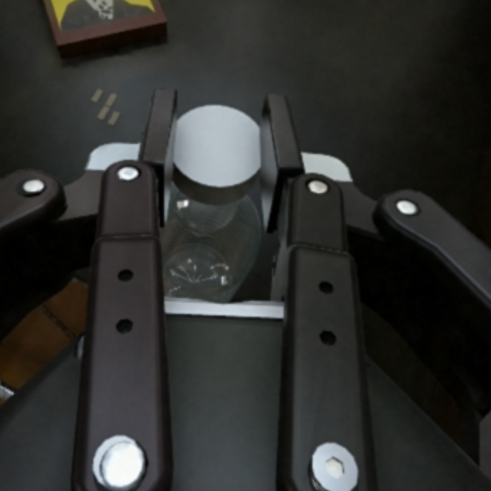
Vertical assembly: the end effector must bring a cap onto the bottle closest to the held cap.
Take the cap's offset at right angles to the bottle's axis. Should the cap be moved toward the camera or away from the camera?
away from the camera
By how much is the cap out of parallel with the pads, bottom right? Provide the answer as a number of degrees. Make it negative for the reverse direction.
-1
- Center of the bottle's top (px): [208, 196]
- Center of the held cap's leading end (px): [214, 164]
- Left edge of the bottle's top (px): [177, 191]
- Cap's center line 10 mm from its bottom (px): [216, 147]
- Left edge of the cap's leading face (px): [169, 157]
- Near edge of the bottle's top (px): [203, 226]
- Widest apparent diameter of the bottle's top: 62 px
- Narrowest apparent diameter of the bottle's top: 58 px
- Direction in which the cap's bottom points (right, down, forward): [-0.09, 0.53, 0.84]
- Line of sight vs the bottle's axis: 21 degrees
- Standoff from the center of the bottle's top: 41 mm
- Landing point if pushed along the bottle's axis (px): [207, 207]
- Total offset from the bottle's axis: 5 mm
